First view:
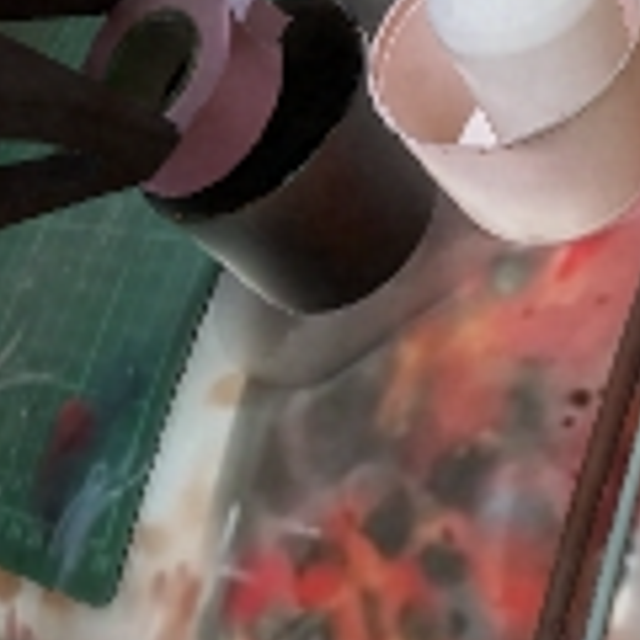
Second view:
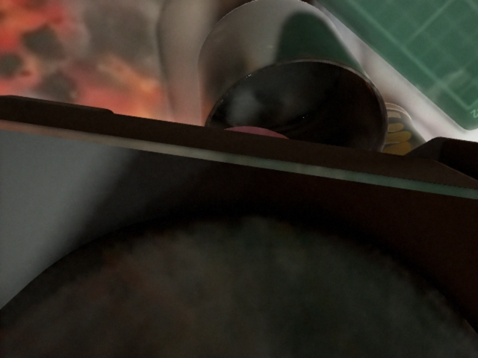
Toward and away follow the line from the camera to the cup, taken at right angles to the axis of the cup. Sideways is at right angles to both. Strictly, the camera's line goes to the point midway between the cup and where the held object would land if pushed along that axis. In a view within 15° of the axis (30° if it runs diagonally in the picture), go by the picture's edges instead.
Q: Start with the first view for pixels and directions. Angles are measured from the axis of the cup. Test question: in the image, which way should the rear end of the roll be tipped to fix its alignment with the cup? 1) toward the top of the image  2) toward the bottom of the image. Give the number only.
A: 1
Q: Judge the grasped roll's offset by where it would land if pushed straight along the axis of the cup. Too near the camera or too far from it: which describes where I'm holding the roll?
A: Too near the camera.
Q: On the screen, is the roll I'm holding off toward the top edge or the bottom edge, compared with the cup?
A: bottom
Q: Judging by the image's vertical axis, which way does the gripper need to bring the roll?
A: Up
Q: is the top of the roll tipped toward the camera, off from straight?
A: yes
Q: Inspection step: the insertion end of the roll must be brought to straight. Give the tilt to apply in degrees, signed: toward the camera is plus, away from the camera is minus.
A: 9°
